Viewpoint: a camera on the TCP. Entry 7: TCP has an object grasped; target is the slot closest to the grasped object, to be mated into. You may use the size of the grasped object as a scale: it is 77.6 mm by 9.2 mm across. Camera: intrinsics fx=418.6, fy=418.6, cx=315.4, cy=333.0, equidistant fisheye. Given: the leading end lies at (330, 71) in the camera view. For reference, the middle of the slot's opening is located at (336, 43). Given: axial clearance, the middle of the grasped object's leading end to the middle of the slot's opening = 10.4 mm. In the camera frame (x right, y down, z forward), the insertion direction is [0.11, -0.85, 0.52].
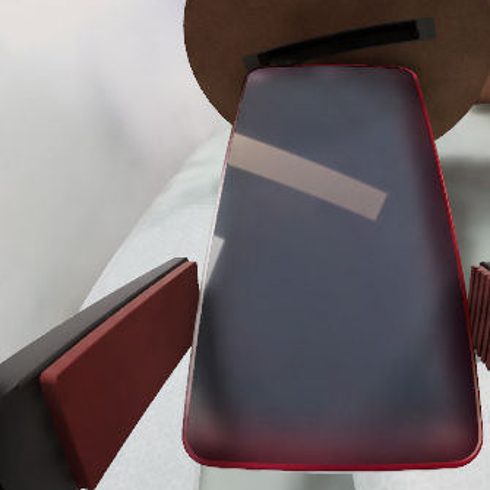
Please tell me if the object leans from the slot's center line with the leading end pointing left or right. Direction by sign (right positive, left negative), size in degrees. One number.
-6
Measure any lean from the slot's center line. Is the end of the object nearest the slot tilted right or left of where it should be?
left
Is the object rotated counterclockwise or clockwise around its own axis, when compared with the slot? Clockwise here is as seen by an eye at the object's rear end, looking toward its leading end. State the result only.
Clockwise
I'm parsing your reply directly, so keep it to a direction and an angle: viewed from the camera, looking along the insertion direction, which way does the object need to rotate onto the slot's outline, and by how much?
counterclockwise 16°
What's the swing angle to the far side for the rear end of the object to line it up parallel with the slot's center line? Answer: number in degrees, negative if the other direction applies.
-7
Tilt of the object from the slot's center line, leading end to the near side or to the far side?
Near side
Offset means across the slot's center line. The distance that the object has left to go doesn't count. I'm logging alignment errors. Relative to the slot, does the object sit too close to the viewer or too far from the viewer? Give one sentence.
It sits too far from the viewer.
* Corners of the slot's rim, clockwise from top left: (256, 54), (416, 20), (420, 39), (263, 71)
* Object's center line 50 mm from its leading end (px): (331, 136)
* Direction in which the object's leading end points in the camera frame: [0.02, -0.92, 0.39]
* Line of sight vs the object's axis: 31°
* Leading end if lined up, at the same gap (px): (334, 50)
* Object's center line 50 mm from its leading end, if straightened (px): (320, 121)
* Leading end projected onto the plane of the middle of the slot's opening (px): (332, 63)
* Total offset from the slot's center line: 11.2 mm
